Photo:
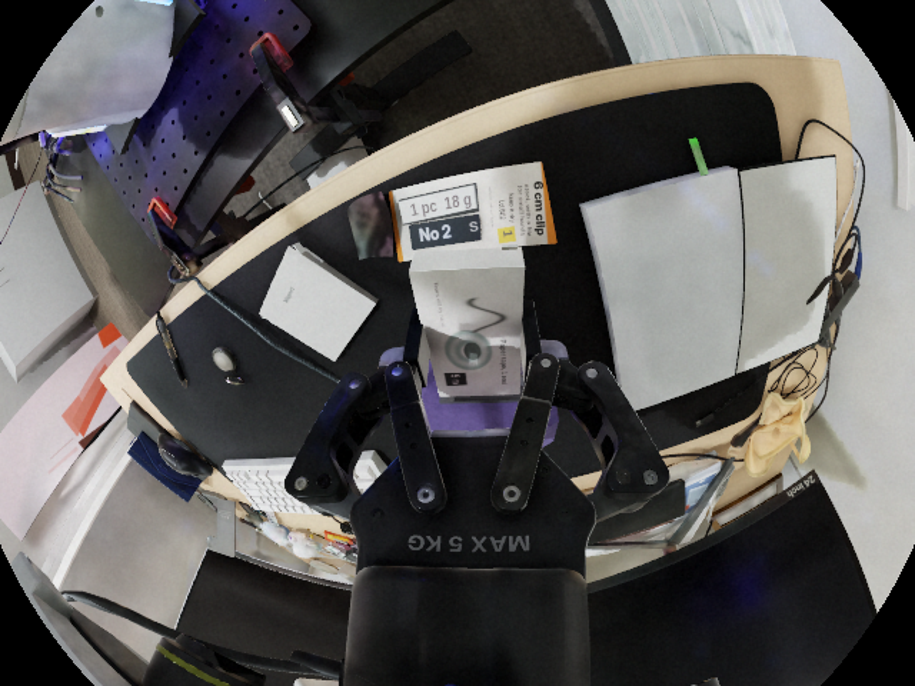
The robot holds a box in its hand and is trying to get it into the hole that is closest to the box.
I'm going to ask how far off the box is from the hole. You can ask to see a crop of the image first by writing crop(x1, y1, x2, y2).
crop(390, 190, 640, 440)
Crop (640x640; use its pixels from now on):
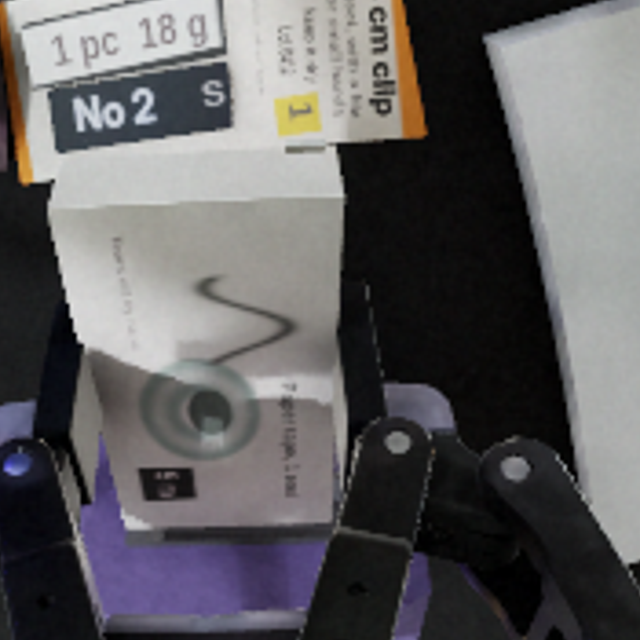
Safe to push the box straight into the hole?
No. Move the box 4.9 mm right and 1.6 mm away from the camera. Then guide it straight in.
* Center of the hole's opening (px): [249, 509]
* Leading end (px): [228, 500]
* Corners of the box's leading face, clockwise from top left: [130, 477], [327, 470], [331, 523], [126, 530]
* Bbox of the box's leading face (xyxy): [126, 470, 331, 530]
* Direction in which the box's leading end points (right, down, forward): [0.10, 0.68, 0.73]
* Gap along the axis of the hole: 7.1 mm
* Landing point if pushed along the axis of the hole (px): [230, 516]
